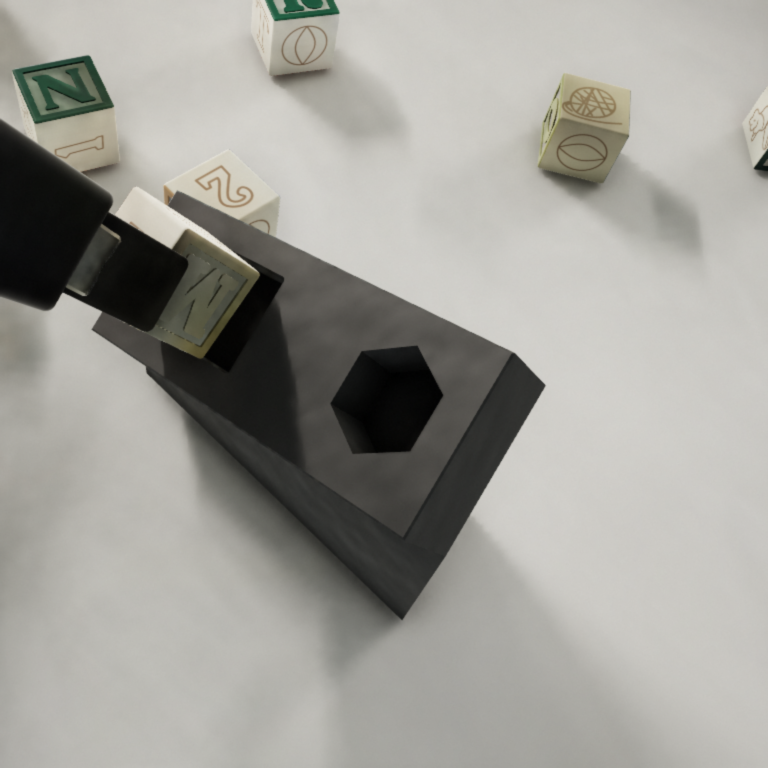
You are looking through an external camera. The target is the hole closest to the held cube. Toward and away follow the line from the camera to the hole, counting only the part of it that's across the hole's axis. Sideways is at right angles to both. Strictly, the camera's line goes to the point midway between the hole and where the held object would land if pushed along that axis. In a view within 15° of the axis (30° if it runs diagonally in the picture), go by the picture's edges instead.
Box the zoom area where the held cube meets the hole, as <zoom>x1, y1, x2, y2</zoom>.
<zoom>90, 170, 350, 430</zoom>
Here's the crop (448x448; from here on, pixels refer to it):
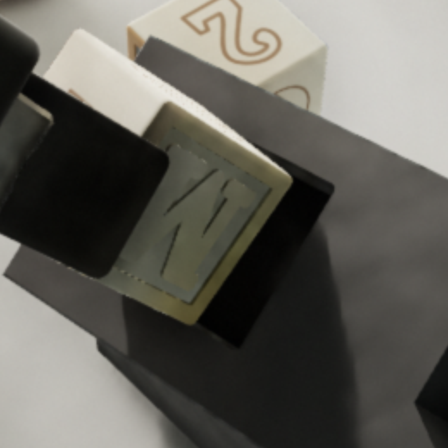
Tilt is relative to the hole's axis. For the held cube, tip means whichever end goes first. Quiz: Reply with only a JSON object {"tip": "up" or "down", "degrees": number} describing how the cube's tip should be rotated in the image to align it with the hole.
{"tip": "down", "degrees": 2}
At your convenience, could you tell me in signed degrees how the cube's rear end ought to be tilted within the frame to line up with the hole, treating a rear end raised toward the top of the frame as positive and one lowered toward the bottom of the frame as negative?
+2°
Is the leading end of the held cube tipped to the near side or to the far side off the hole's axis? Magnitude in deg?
near side, 5 deg
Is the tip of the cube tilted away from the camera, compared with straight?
No
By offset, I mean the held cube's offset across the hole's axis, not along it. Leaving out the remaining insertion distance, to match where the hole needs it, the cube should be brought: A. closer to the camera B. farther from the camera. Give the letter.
A
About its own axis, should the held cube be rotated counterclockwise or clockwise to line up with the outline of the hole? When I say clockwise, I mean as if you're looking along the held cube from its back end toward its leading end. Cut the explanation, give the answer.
counterclockwise
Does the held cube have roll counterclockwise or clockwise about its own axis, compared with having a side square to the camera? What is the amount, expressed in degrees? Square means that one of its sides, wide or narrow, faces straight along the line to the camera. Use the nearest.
clockwise, 8 deg
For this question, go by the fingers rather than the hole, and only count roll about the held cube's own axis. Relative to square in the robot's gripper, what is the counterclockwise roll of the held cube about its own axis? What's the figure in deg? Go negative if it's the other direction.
-7
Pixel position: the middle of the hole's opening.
[223, 232]
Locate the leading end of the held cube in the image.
[198, 214]
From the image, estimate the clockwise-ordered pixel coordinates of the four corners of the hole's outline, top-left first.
[210, 120], [337, 186], [236, 352], [115, 276]
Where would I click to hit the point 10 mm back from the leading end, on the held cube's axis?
[157, 190]
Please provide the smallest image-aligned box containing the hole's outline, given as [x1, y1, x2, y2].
[115, 120, 337, 352]
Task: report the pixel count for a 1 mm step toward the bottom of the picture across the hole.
5.9
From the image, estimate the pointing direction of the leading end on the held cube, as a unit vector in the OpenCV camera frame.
[0.53, 0.31, 0.79]
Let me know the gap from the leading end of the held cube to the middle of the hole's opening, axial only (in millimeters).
3.1 mm
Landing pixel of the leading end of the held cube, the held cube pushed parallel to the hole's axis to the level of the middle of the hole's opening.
[209, 221]
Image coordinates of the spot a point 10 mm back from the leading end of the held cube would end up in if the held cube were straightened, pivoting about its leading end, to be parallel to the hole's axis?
[161, 190]
